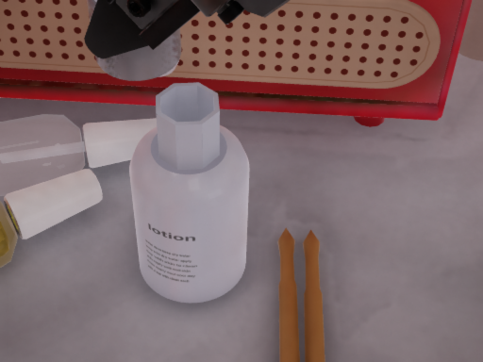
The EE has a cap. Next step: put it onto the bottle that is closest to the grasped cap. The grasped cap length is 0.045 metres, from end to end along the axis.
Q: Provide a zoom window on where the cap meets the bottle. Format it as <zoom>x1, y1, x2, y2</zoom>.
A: <zoom>30, 0, 260, 230</zoom>
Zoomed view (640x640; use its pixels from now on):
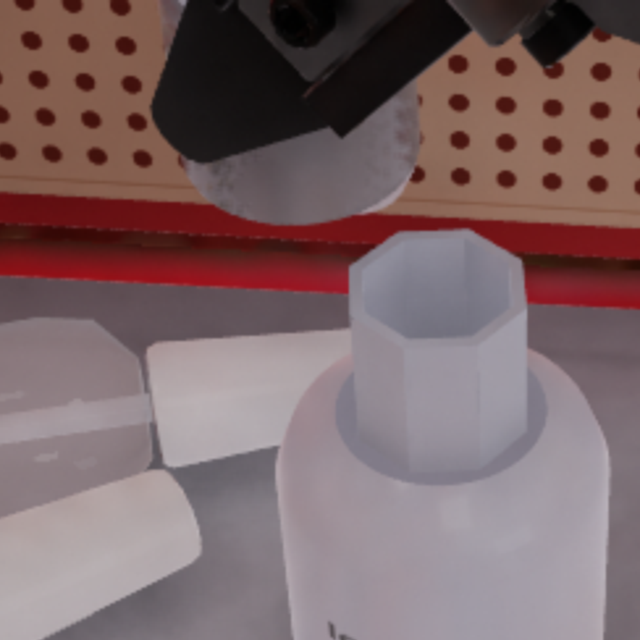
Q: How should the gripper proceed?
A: Move the cap 13 mm right and 7 mm closer to the camera. Then guide it straight on.
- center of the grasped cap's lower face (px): (302, 153)
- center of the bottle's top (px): (437, 287)
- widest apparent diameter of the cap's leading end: 239 px
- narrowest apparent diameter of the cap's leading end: 147 px
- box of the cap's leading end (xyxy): [183, 81, 421, 230]
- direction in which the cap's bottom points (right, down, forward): [0.00, 0.69, 0.73]
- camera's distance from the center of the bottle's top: 25.7 cm
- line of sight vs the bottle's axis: 48°
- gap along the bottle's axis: 13 mm
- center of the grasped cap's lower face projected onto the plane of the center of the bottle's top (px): (310, 249)
